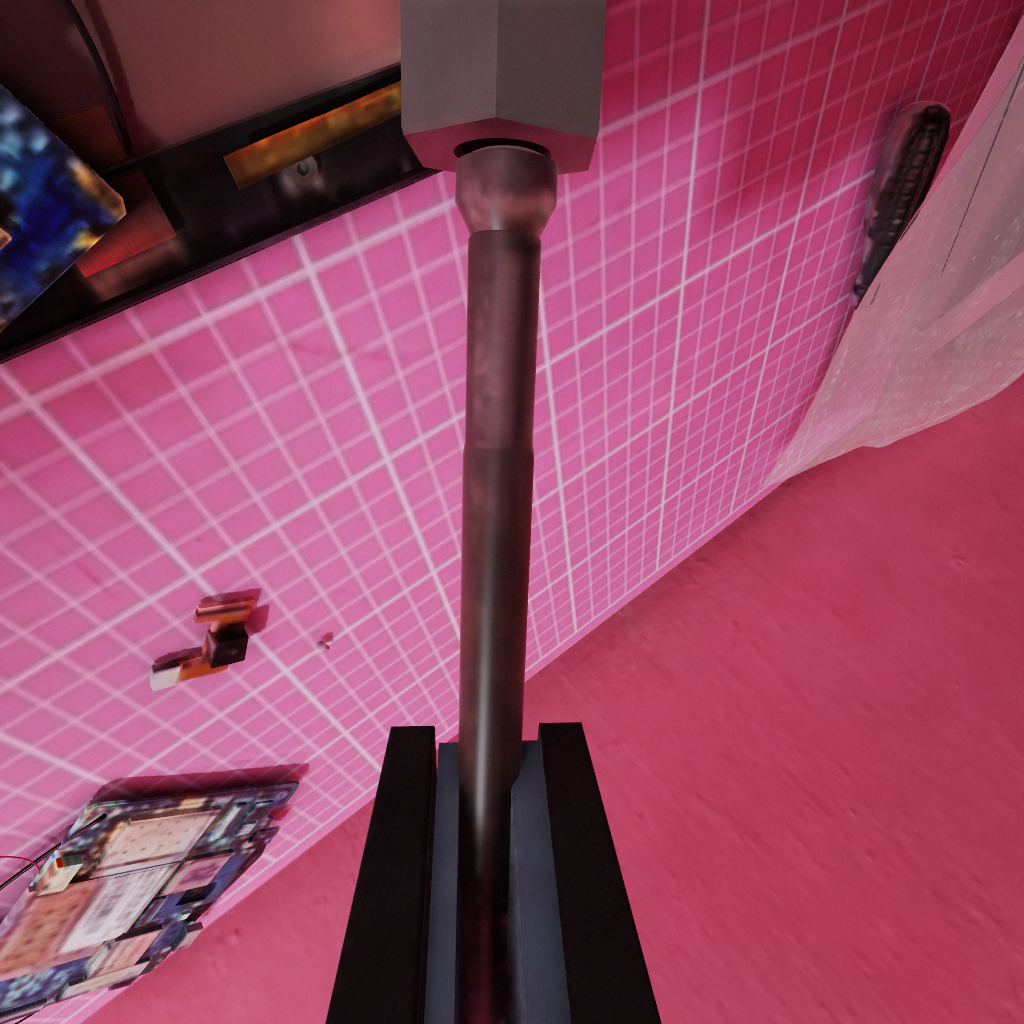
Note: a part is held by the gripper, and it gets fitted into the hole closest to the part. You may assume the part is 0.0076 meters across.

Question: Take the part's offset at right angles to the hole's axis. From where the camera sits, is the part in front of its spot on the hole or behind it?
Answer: in front
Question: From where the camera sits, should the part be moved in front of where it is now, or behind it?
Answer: behind
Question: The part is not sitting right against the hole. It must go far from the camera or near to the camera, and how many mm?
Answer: Far from the camera, by 9 mm.
